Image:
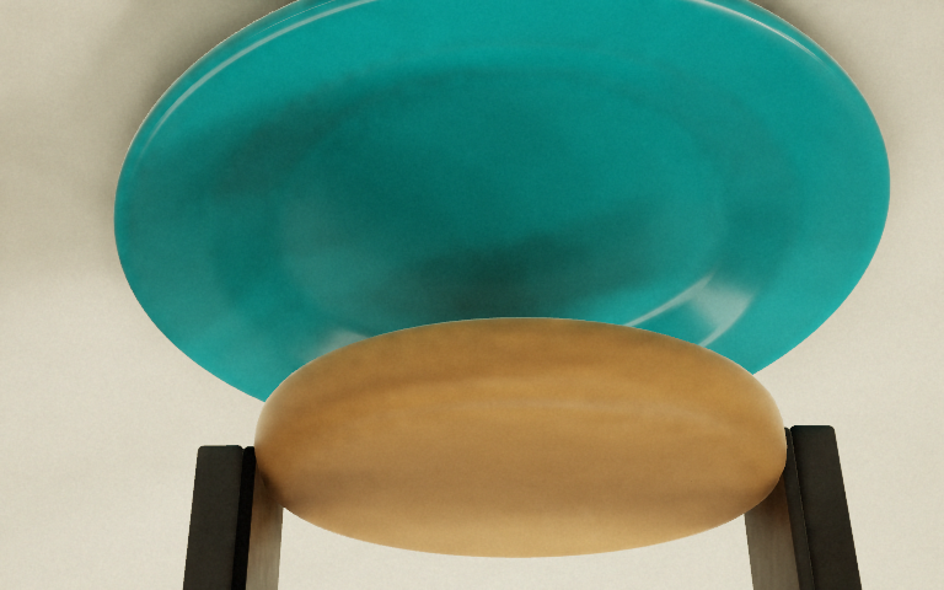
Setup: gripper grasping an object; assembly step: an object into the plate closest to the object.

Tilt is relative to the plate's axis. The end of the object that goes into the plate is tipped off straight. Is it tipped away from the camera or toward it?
toward
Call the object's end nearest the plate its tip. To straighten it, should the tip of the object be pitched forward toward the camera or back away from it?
The tip should be pitched back away from the camera.
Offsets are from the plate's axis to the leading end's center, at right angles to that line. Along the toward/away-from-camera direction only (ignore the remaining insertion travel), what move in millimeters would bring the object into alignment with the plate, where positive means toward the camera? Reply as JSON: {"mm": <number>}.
{"mm": 6.5}
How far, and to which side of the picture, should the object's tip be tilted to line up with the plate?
2.7° to the left
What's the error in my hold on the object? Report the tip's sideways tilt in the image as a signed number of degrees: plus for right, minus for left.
2.7°
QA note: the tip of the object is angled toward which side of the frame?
Right
